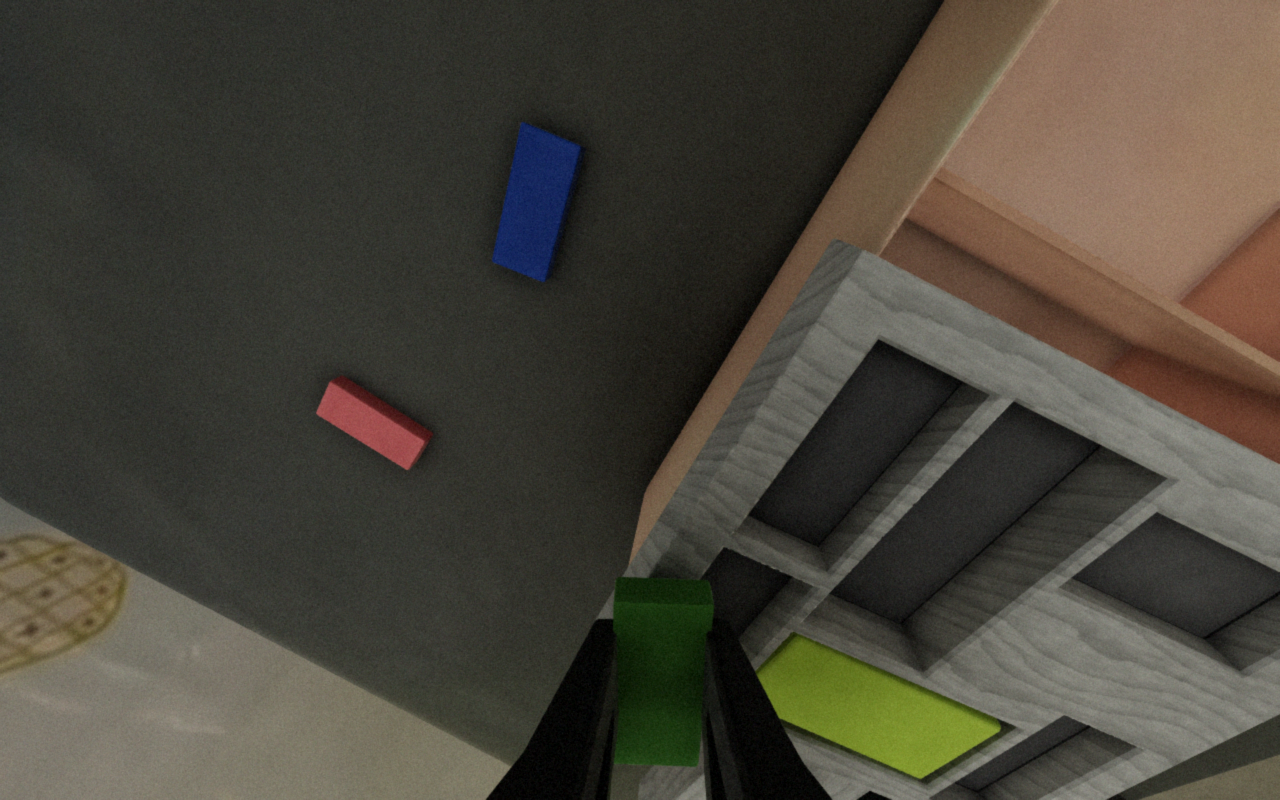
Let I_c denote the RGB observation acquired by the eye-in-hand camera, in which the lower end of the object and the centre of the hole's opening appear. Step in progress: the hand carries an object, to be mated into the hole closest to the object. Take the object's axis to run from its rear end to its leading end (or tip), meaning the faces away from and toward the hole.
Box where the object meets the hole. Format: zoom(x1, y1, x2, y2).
zoom(440, 350, 890, 800)
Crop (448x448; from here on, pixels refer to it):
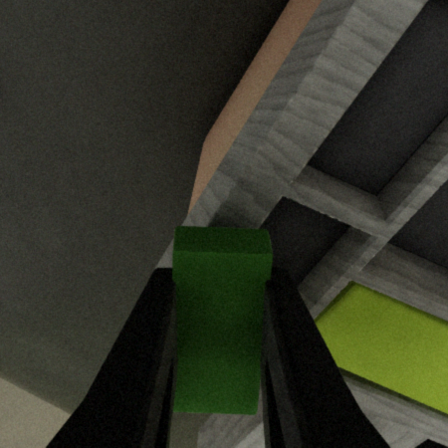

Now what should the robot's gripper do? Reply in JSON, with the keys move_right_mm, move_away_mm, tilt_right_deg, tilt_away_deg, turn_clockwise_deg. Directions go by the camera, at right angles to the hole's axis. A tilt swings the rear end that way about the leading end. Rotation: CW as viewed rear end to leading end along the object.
{"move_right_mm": 12.9, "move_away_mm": 0.3, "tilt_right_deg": -6, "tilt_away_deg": 8, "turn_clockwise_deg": 23}

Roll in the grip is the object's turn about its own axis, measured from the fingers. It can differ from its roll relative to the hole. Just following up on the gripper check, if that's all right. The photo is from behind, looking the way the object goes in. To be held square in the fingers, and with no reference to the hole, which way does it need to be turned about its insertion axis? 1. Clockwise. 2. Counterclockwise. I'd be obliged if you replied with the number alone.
2

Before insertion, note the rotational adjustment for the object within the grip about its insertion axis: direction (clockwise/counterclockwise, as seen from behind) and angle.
Counterclockwise, 2°
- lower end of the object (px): (217, 308)
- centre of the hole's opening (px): (275, 281)
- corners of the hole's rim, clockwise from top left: (282, 197), (375, 238), (269, 350), (191, 318)
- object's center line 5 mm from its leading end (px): (217, 328)
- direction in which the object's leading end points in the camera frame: [0.01, -0.30, 0.95]
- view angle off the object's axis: 47°
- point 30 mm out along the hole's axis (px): (282, 438)
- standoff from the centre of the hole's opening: 7.8 mm
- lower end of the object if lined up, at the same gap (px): (277, 314)
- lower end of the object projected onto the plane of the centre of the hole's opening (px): (219, 276)
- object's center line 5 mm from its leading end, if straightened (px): (215, 330)
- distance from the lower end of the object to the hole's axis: 12.9 mm
